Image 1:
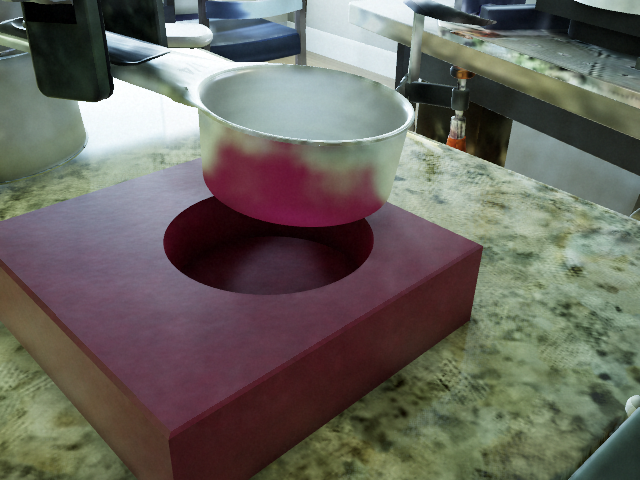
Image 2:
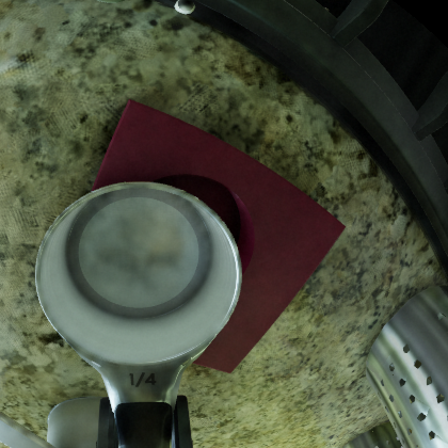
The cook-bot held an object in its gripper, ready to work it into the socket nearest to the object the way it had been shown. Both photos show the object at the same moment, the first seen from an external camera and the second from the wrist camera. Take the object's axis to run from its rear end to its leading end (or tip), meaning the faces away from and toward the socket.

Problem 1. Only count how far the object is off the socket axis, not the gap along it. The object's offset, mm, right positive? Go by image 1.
8 mm

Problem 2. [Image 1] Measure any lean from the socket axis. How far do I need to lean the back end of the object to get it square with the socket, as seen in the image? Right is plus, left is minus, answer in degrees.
-4.5°

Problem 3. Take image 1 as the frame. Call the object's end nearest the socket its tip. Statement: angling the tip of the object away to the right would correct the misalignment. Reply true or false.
true

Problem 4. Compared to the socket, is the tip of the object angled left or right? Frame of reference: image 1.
Left.

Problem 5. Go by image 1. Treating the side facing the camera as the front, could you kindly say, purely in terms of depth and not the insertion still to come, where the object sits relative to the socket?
Behind it

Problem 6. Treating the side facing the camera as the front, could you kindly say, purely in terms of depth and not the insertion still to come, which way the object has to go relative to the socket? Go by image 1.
Toward the front

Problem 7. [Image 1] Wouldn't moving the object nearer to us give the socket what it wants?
Yes
